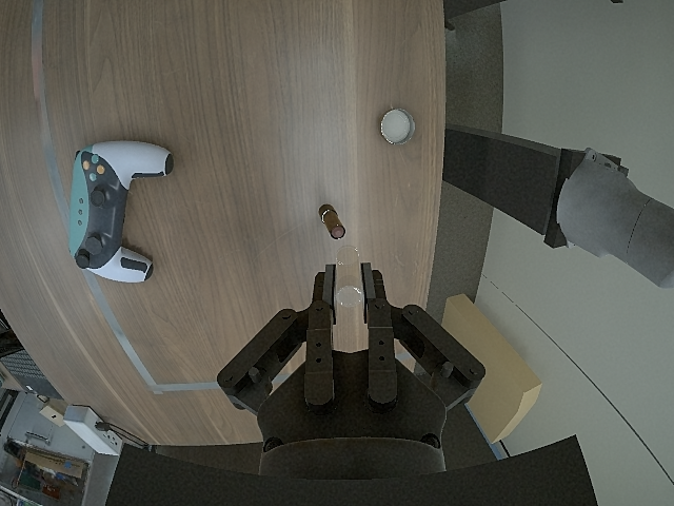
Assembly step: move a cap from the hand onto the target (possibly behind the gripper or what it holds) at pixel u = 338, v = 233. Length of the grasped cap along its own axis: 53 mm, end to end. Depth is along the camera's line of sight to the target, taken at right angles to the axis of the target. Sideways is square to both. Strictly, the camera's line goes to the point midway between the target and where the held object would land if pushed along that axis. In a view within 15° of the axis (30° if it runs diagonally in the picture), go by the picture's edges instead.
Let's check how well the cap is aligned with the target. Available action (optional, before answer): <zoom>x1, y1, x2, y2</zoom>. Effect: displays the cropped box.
<zoom>280, 200, 390, 310</zoom>
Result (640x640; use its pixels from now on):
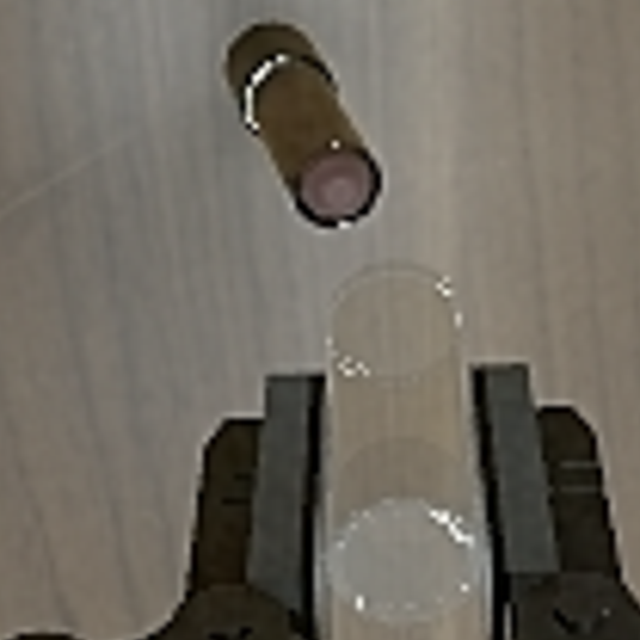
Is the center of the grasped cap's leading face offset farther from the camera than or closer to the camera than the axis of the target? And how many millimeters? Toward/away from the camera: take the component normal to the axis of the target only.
4 mm closer
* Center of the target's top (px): x=341, y=194
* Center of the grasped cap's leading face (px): x=394, y=318
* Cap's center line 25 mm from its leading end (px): x=399, y=423
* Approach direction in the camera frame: [-0.21, -0.46, 0.86]
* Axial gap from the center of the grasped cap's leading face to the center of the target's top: 47 mm
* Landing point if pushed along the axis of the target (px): x=321, y=180
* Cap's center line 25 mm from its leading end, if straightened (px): x=445, y=413
